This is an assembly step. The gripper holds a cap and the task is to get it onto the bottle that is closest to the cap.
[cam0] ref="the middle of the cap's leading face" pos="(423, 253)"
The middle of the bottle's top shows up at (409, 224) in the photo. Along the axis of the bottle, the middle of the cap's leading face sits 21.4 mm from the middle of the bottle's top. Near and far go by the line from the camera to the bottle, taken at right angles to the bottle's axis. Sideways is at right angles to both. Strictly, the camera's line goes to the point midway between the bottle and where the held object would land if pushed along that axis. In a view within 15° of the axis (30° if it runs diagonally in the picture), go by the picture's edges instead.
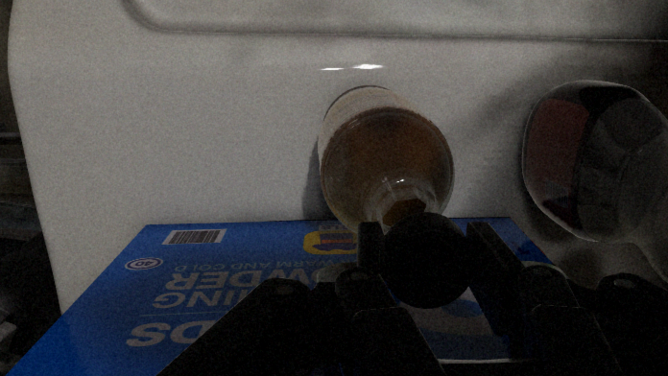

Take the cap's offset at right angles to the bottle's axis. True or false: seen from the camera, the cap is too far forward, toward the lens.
False
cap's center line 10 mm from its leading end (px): (428, 265)
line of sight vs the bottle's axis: 24 degrees
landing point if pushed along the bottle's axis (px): (412, 229)
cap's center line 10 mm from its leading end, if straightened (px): (429, 266)
